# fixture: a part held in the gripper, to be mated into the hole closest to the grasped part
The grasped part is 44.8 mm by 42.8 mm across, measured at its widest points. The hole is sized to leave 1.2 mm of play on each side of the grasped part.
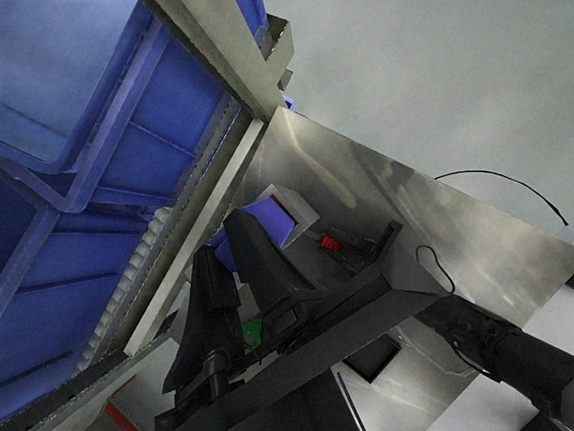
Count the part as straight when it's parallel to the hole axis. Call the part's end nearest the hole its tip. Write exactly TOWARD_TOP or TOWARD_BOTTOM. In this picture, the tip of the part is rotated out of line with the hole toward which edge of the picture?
TOWARD_TOP

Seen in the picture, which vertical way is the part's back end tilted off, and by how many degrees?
Down, 9.8°

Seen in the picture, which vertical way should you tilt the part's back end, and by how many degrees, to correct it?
Up, 9.8°
